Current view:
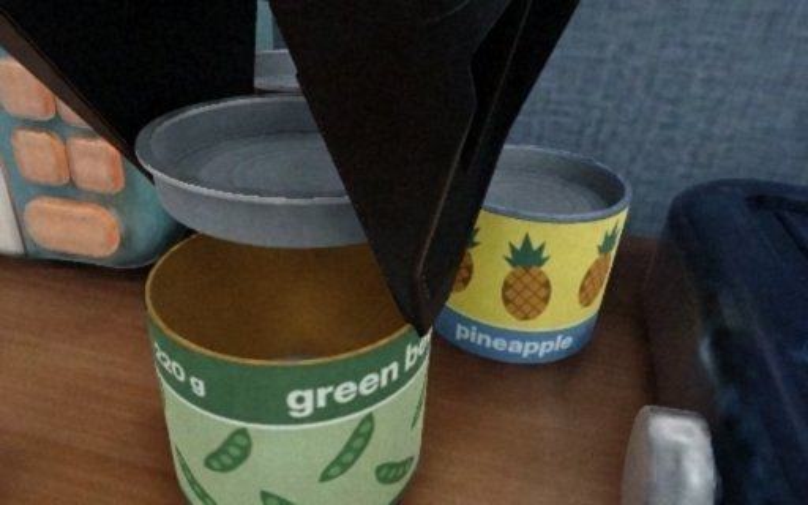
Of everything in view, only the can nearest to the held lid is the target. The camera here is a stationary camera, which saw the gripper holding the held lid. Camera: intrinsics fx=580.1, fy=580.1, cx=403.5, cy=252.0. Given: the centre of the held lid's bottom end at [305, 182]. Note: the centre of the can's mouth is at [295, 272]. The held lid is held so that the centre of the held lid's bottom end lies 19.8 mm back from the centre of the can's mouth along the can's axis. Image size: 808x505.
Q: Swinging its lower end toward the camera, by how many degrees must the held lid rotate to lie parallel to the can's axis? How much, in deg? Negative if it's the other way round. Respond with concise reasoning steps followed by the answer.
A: Lower end at [305, 182]
10 mm back along its center line: [304, 137]
If it were straight, that would be at [304, 137]
The difference has a component of 0.0 px toward the camera
At about 1.56 px/mm, that's 0.0 / 1.56 = 0.0 mm
Its rear end leans asin(0.0 / 10) = 0° that way
So: 0
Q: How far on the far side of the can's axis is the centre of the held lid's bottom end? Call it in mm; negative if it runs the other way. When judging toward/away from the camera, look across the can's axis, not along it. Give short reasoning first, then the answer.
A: Lower end at [305, 182], can at [295, 272]
Gap along the axis ≈ 19.8 mm
Pushed straight in, it lands at [306, 262]
Its miss has a component of 10.2 px away from the camera
Scale that way ≈ 2.26 px/mm
Offset = 10.2 / 2.26 = 4.5 mm
So: 4.5
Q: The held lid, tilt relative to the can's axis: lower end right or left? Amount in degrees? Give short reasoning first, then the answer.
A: Lower end at [305, 182]
10 mm back along its center line: [304, 137]
If it were straight, that would be at [304, 137]
The difference has a component of 0.2 px left
At about 4.92 px/mm, that's 0.2 / 4.92 = 0.0 mm
Its rear end leans asin(0.0 / 10) = 0° that way
So: 0 degrees
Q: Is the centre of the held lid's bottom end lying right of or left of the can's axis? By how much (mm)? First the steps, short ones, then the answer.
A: Lower end at [305, 182], can at [295, 272]
Gap along the axis ≈ 19.8 mm
Pushed straight in, it lands at [306, 262]
Its miss has a component of 11.1 px right
Scale that way ≈ 4.47 px/mm
Offset = 11.1 / 4.47 = 2.5 mm
So: 2.5 mm right
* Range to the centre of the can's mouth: 13.2 cm
